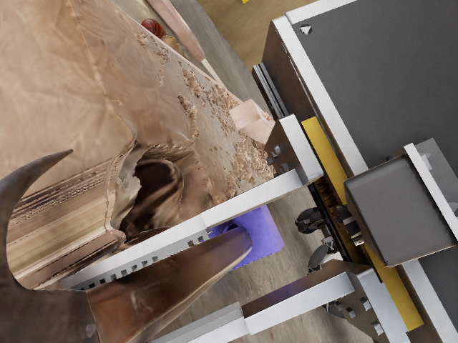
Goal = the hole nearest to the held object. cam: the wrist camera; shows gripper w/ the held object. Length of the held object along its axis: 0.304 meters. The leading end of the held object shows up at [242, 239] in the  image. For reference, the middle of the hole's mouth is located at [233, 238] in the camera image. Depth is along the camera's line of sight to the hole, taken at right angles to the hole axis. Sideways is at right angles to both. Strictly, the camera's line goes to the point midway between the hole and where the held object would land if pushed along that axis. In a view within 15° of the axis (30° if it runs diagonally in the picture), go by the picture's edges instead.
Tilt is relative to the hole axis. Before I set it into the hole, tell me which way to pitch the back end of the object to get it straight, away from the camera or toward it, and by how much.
Away from the camera by 5°
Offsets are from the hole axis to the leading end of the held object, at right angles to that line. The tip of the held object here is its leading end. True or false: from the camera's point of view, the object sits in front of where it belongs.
True
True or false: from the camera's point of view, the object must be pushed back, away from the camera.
True
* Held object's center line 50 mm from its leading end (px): [232, 245]
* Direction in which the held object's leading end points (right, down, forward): [0.24, 0.10, 0.97]
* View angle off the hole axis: 20°
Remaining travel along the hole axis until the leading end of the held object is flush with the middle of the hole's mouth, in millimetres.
Hard to tell from this far: about 0 to 9 mm. A closer look would settle it.
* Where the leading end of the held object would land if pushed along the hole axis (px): [242, 239]
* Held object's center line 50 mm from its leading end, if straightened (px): [228, 248]
